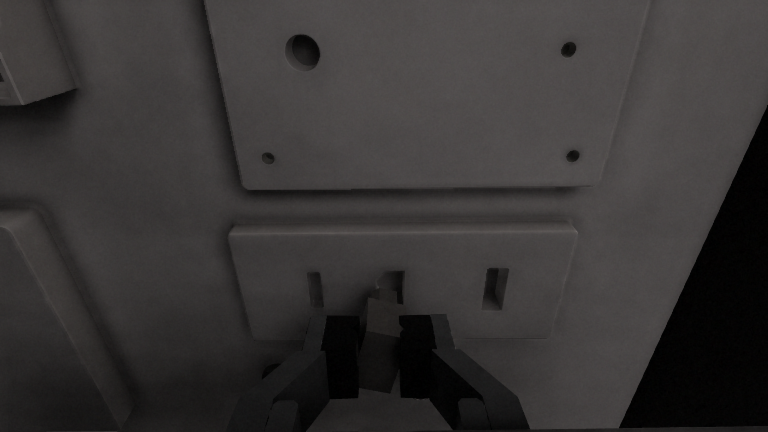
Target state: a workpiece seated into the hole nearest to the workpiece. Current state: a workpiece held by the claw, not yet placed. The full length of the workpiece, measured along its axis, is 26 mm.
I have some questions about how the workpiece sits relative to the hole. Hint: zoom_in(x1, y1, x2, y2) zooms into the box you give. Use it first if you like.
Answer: zoom_in(310, 230, 470, 390)
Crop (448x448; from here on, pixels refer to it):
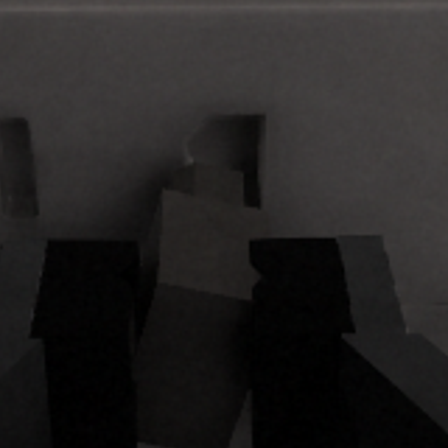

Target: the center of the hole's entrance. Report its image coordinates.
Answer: [224, 172]

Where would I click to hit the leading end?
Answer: [193, 219]

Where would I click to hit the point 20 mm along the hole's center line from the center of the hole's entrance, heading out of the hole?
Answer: [227, 289]

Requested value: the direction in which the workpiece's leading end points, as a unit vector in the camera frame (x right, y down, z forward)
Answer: [-0.01, -0.40, 0.92]

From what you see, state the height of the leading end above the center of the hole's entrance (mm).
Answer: 7.1 mm

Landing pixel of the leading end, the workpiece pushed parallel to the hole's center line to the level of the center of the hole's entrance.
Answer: [193, 181]

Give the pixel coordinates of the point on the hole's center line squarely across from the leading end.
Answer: [225, 210]

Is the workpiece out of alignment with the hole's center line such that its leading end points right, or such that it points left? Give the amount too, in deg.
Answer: 0°

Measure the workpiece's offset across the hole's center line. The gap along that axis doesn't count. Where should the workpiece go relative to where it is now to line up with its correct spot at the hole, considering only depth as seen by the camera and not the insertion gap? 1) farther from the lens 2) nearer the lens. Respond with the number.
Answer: 2

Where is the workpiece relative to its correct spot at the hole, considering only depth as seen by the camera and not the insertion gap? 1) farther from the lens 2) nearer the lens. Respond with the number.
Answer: 1

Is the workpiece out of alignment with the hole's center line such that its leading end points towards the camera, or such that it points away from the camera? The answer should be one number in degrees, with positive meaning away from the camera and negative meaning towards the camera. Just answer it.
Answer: 6

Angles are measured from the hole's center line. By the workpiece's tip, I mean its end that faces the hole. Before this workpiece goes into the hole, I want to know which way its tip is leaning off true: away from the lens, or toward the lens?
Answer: Away from the lens

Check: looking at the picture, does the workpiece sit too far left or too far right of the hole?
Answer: Too far left

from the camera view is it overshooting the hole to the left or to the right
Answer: to the left

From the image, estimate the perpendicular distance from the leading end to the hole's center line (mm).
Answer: 4.3 mm
